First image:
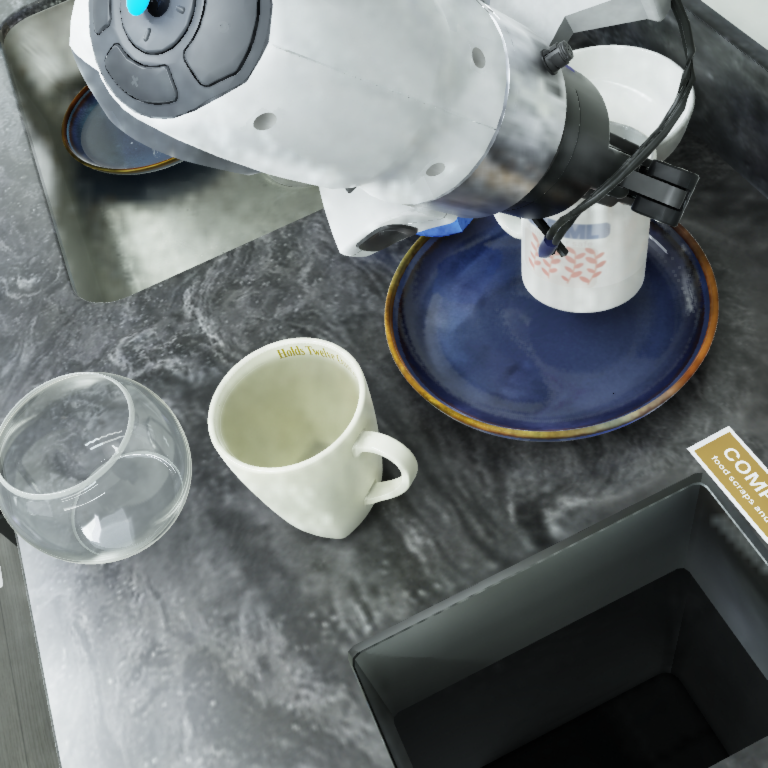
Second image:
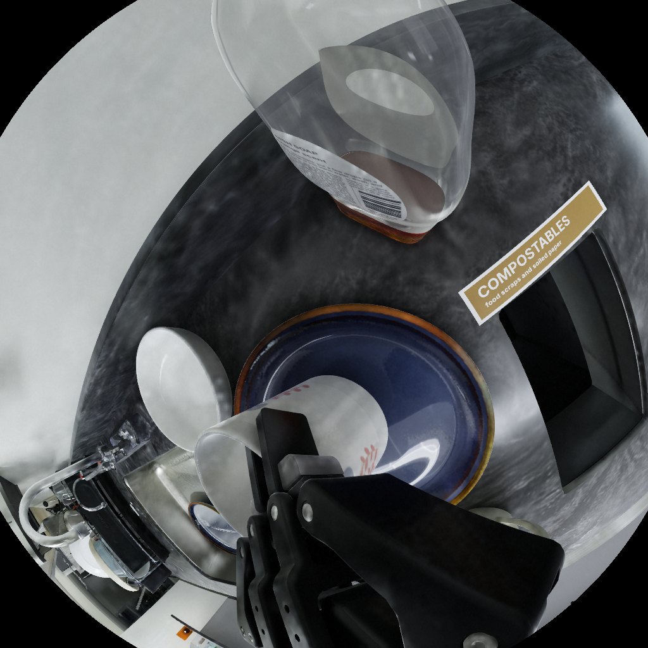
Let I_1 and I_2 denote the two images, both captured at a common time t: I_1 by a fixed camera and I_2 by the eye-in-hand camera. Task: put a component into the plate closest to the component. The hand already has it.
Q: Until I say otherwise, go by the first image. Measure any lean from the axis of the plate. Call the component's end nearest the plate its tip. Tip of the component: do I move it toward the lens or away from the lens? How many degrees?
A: Away from the lens, 10°

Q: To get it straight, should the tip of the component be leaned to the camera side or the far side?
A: Lean it 10° to the far side.

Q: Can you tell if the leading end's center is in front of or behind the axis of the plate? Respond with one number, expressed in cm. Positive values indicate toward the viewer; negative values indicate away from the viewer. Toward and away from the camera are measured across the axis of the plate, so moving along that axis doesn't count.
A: -0.85

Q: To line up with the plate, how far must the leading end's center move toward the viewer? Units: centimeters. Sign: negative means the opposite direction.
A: +0.85

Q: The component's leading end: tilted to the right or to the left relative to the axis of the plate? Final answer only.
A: left
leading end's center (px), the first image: [582, 275]
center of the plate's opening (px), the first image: [545, 298]
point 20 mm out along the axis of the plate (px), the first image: [544, 279]
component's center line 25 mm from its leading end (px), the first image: [583, 245]
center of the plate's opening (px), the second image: [353, 445]
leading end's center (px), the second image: [335, 426]
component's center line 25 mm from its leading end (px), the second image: [318, 441]
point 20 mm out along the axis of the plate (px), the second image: [347, 460]
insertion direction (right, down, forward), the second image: [0.31, -0.13, 0.94]
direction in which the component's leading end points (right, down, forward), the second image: [0.48, -0.09, 0.87]
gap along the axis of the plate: 1.22 cm
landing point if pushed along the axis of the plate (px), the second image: [339, 419]
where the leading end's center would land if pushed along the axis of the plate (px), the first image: [582, 286]
